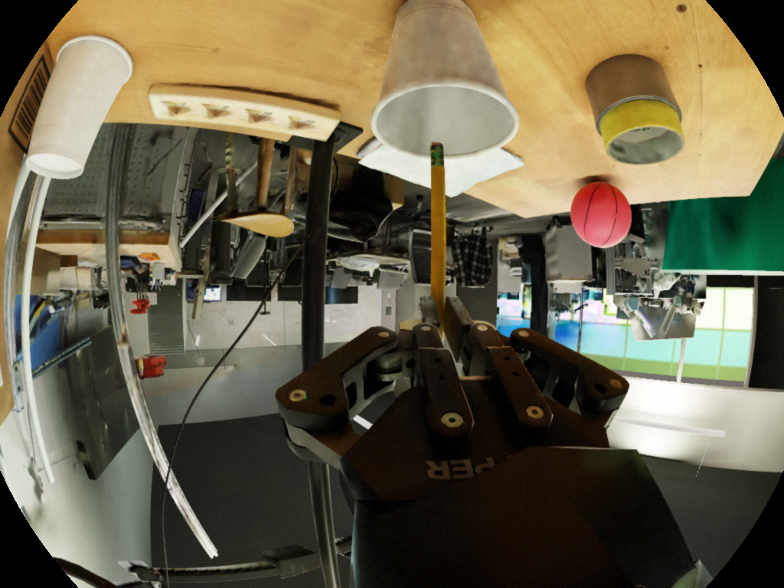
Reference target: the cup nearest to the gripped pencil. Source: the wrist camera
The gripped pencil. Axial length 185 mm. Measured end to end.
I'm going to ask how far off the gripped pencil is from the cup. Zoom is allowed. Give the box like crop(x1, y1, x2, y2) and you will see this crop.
crop(350, 0, 610, 260)
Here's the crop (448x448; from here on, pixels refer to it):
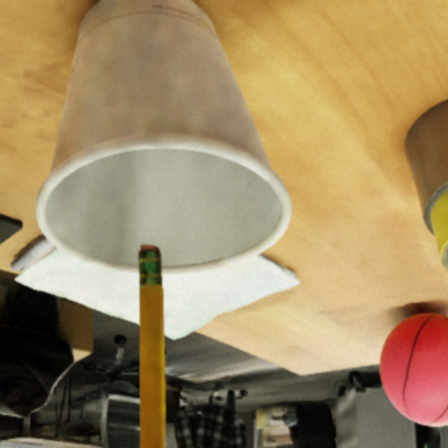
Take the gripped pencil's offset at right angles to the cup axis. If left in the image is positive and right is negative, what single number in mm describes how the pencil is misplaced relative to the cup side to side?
+5.6 mm
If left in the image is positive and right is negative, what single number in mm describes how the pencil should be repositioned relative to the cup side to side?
-5.6 mm
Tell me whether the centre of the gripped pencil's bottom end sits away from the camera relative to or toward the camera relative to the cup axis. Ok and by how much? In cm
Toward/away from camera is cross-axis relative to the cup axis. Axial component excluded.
away, 1.70 cm
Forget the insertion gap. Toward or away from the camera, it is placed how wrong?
Too far away from the camera
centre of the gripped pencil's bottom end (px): [149, 245]
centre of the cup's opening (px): [163, 222]
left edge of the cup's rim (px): [45, 228]
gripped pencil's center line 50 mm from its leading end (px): [152, 369]
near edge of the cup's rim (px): [161, 148]
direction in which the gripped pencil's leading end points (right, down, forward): [0.02, -1.00, 0.01]
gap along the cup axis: 0.01 cm
